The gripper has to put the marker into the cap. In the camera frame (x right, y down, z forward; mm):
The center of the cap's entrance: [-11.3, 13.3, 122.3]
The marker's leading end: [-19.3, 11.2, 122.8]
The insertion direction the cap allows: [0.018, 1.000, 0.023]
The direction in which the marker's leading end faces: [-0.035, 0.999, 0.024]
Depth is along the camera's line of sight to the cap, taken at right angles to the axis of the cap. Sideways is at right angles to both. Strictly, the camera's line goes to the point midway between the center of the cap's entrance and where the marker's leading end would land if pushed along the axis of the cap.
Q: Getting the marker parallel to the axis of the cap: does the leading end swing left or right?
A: right
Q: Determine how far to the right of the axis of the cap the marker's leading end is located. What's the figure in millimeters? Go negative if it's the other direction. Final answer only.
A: -7.9
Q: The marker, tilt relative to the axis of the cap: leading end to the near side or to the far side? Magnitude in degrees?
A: 0 deg
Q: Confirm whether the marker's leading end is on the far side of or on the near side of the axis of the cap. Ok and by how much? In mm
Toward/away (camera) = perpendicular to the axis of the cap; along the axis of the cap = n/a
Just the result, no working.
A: far side, 1.5 mm
